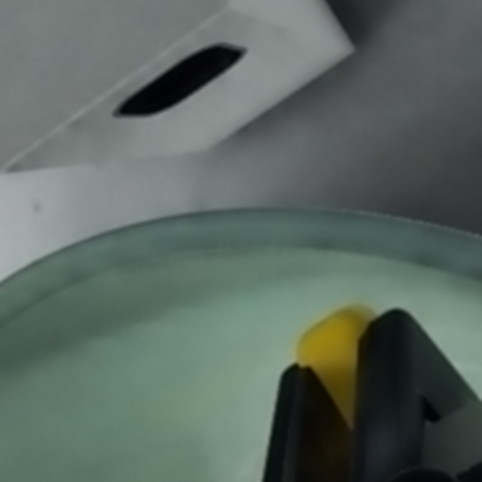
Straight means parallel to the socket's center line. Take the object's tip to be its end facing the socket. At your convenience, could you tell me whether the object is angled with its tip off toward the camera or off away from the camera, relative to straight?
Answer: Away

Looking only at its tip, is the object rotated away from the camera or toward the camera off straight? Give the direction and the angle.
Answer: Away from the camera, 7°

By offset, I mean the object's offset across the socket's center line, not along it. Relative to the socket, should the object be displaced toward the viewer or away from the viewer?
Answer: Away from the viewer

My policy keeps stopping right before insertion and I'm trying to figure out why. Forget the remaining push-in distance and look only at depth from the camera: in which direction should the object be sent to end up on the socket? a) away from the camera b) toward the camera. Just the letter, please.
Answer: a
